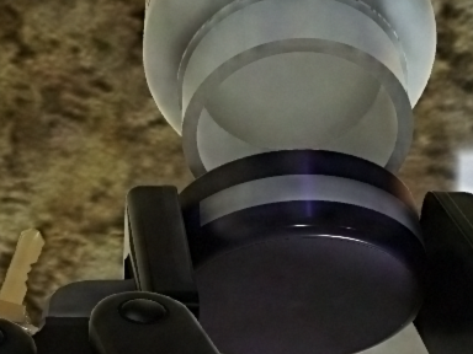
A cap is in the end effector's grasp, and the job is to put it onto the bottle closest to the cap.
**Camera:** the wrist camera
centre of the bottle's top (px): [295, 136]
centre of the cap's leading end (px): [287, 226]
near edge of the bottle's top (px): [286, 37]
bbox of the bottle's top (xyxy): [180, 36, 413, 223]
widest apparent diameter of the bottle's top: 233 px
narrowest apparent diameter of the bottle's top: 181 px
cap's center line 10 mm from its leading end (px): [292, 279]
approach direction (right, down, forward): [0.09, -0.63, 0.77]
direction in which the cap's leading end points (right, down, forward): [0.04, -0.79, 0.61]
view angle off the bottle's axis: 36°
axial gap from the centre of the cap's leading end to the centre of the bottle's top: 7.6 mm
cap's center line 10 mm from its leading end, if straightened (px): [291, 269]
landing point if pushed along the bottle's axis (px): [284, 196]
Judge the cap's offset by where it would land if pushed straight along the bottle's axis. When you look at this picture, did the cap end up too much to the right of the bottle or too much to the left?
left
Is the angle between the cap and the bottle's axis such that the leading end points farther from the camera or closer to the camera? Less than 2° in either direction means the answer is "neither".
closer
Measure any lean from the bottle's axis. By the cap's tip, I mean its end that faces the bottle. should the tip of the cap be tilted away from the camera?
yes
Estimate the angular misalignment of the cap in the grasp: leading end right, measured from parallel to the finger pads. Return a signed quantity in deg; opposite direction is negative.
+1
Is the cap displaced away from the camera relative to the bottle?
Yes
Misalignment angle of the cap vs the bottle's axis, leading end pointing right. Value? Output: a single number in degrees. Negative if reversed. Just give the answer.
0
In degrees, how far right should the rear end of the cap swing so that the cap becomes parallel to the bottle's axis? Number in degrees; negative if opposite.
0
